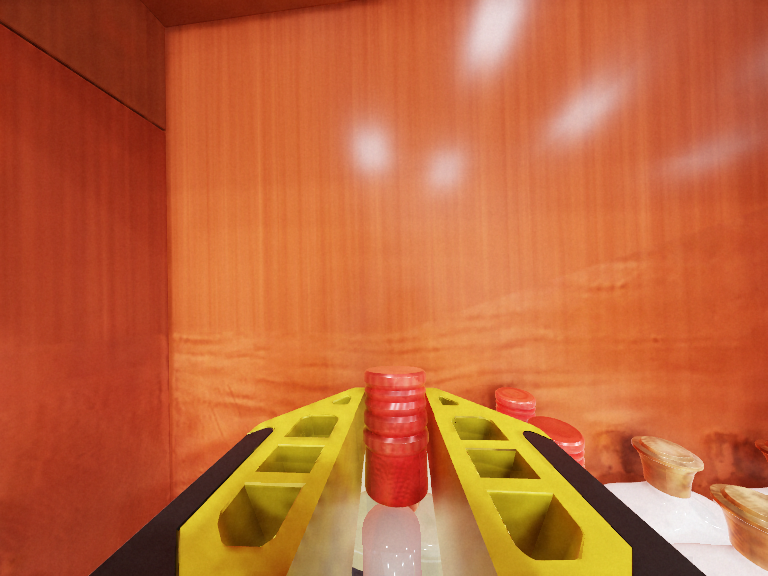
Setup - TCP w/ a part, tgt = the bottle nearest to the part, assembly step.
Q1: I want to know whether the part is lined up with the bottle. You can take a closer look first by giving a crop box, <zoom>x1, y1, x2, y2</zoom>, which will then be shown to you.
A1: <zoom>210, 236, 550, 576</zoom>
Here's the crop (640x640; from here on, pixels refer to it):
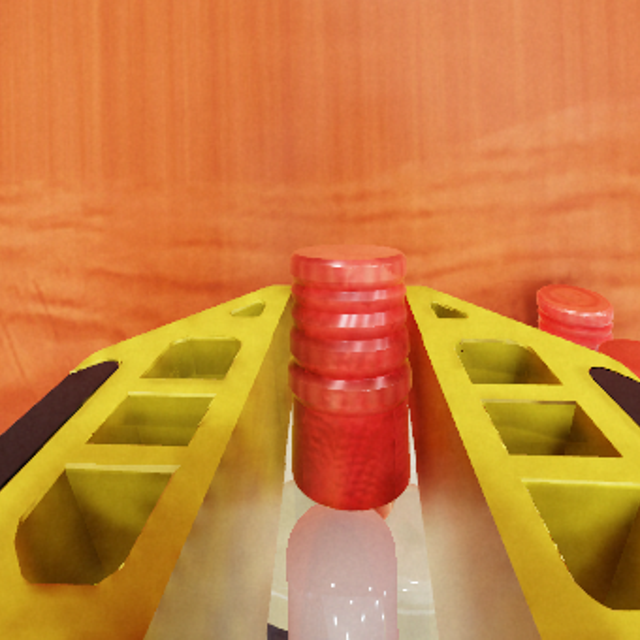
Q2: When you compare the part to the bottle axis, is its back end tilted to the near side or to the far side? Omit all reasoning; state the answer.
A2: Far side
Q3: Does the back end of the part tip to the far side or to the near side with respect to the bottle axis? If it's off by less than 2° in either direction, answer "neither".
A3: Far side
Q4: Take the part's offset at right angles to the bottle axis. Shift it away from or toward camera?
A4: Toward
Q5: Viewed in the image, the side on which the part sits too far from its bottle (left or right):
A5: Right
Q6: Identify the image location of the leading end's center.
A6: (350, 470)
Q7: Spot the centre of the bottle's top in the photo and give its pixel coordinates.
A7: (341, 548)
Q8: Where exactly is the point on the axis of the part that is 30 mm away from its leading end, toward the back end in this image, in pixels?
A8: (348, 287)
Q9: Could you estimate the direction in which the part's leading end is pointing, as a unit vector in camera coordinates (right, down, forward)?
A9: [0.01, 0.98, -0.21]
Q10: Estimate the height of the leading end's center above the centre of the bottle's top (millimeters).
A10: 11 mm
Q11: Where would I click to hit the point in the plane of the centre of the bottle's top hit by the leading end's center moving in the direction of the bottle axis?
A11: (352, 532)
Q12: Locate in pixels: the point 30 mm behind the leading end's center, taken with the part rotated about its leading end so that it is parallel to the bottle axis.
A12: (346, 298)
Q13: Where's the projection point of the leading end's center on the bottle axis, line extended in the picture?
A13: (339, 483)
